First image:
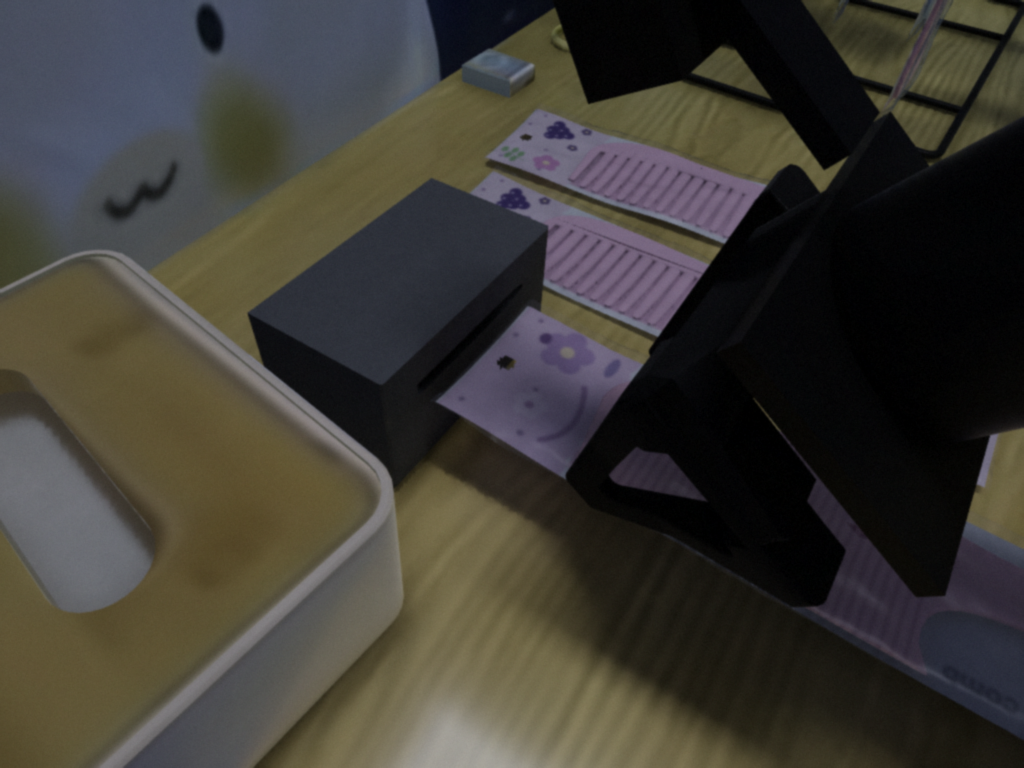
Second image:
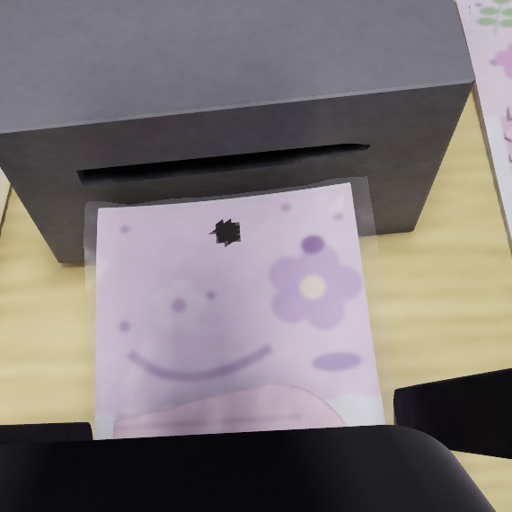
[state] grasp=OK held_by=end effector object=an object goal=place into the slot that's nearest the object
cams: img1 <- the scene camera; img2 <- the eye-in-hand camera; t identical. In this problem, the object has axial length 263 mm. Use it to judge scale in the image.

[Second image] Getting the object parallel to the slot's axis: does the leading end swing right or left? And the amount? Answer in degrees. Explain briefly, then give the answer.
Leading end at [224, 190]
50 mm back along its center line: [241, 400]
If it were straight, that would be at [239, 399]
The difference has a component of 1.6 px right
At about 5.01 px/mm, that's 1.6 / 5.01 = 0.3 mm
Its rear end leans asin(0.3 / 50) = 0° that way
Answer: 0 degrees
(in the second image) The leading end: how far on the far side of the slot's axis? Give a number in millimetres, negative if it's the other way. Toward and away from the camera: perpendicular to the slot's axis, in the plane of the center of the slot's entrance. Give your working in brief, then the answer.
The second image: leading end at [224, 190], slot at [221, 164]
The first image: leading end at [482, 348], slot at [473, 334]
Let g be the gap along the axis, d the offset away from the second image's camera, and s the offset to the right in the second image
s ≈ 0.1 mm
In the second image it looks 5.9 mm out along the axis: 0.79 g + 0.61 d = 5.9
In the first image it looks 3.0 mm across the axis (down is positive): 0.66 d - 0.75 s = 3.0
Solving: g = 3.9 mm, d = 4.7 mm
Answer: 4.7
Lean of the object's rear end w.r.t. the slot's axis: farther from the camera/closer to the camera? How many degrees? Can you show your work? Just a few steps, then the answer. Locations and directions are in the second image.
If it were straight, the object would be seen about 54° from end-on
It's seen about 56° from end-on
Its rear end leans 56 - 54 = 2° farther from the camera, so its leading end points closer to the camera
Answer: farther, 2 degrees
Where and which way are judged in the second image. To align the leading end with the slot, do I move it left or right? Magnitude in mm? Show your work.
Leading end at [224, 190], slot at [221, 164]
Gap along the axis ≈ 3.7 mm
Pushed straight in, it lands at [223, 177]
Its miss has a component of 0.6 px right
Scale that way ≈ 4.38 px/mm
Offset = 0.6 / 4.38 = 0.1 mm
Answer: left, 0.1 mm
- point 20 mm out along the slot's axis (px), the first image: [521, 357]
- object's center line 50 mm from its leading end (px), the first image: [604, 409]
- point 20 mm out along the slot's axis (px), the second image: [227, 240]
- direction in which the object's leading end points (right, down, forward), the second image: [-0.05, -0.93, 0.37]
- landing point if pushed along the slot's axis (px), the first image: [474, 344]
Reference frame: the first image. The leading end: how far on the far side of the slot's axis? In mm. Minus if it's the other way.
3.7
